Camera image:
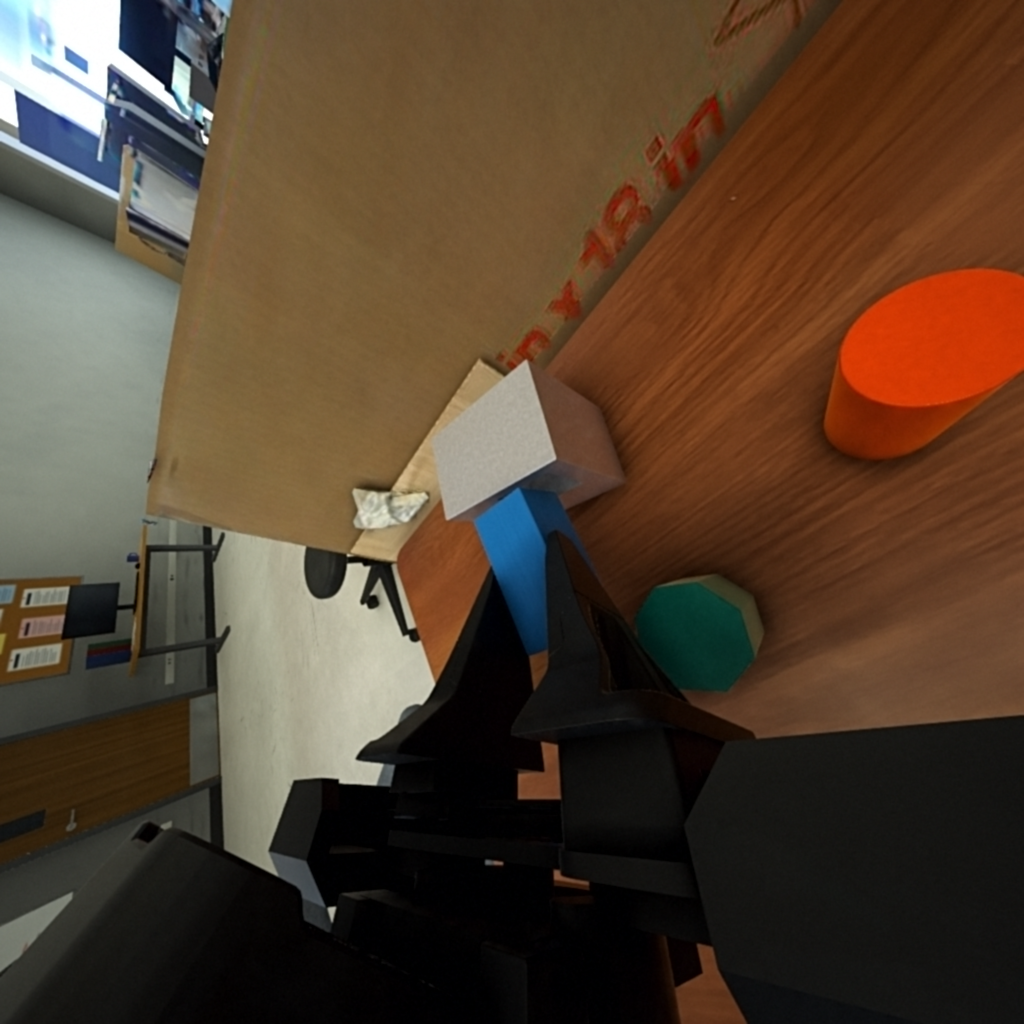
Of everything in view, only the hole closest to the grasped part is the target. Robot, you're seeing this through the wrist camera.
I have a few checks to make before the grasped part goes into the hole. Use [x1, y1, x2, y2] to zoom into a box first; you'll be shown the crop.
[350, 390, 610, 650]
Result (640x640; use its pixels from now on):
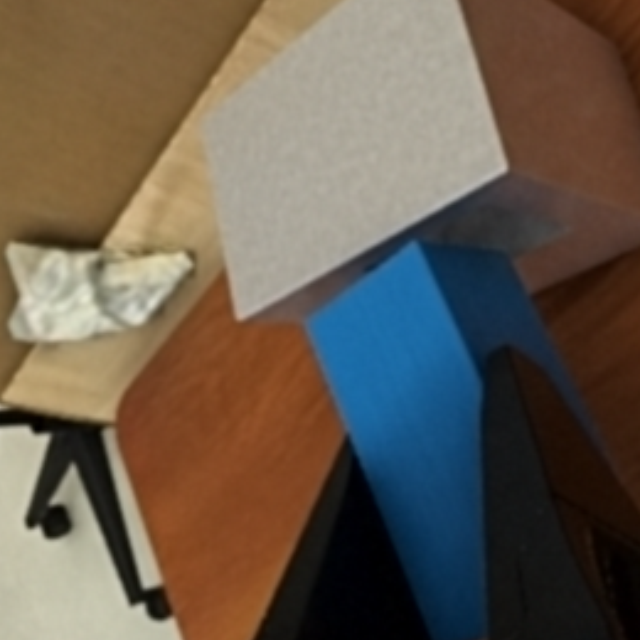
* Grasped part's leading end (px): [406, 283]
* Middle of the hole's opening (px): [470, 249]
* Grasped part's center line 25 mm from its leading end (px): [463, 408]
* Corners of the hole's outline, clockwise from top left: [360, 271], [485, 203], [576, 228], [459, 285]
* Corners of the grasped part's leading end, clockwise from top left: [301, 321], [414, 237], [506, 247], [401, 319]
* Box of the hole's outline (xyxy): [360, 203, 576, 285]
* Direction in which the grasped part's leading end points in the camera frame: [-0.39, -0.87, 0.30]
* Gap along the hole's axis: 5.0 mm
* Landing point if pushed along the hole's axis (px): [400, 258]
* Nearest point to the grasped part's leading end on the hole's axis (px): [477, 273]
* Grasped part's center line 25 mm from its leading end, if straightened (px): [440, 417]
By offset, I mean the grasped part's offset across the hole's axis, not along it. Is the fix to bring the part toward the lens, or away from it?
Away from the lens, 5.6 mm.
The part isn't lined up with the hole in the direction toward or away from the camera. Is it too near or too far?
Too near
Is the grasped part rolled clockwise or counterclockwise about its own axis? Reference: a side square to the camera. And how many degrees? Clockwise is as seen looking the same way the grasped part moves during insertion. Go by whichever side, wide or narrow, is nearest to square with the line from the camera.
Counterclockwise, 32.1°
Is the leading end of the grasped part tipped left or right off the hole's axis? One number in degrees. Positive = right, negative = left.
-9.7
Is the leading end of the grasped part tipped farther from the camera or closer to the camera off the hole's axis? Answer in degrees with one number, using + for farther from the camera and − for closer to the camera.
0.7
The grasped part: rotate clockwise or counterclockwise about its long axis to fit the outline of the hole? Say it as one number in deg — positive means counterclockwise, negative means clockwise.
1.9
